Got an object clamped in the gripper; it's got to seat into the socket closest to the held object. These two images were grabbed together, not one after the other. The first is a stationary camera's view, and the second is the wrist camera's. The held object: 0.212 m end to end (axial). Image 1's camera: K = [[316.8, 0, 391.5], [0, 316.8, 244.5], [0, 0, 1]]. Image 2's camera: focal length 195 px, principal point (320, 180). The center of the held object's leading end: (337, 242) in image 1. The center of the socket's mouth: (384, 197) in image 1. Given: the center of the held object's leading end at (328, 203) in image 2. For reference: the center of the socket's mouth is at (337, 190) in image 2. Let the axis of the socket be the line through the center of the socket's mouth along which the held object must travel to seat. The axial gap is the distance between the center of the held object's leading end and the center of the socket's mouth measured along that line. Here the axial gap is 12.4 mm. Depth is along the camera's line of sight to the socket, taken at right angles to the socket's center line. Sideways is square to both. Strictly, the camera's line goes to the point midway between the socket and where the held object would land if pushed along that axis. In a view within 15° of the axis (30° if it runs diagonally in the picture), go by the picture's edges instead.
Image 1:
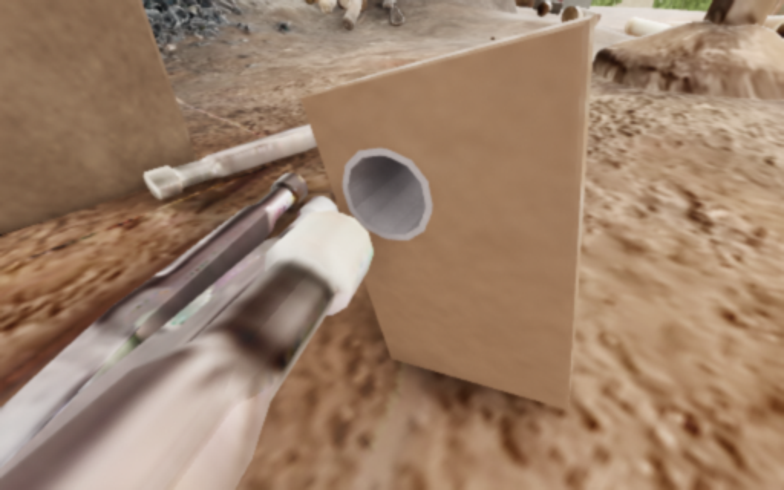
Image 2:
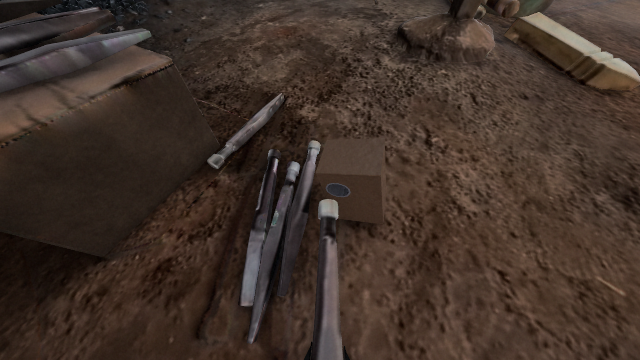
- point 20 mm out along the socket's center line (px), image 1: (338, 237)
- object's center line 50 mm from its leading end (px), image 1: (173, 442)
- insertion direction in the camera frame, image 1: [0.47, -0.53, 0.71]
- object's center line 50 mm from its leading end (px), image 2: (327, 251)
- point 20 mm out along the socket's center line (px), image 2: (333, 207)
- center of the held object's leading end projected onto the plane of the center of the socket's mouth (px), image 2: (331, 193)
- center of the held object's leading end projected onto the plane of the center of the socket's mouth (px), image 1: (363, 219)
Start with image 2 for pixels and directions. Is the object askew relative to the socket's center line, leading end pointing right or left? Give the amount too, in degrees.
left, 12.1°
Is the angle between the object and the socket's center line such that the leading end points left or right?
left
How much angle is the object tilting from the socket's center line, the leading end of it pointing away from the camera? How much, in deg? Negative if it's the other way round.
7.0
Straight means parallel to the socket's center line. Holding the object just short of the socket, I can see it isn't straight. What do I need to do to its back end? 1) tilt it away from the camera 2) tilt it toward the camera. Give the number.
1
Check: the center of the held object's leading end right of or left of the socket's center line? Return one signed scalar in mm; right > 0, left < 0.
-6
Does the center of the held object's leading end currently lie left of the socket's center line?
yes
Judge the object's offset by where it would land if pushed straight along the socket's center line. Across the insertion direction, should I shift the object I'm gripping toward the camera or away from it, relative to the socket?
I should shift it toward the camera.
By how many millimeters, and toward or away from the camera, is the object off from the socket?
9 mm away from the camera.
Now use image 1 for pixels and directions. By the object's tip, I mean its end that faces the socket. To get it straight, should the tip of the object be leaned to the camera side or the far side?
Lean it 12.9° to the camera side.
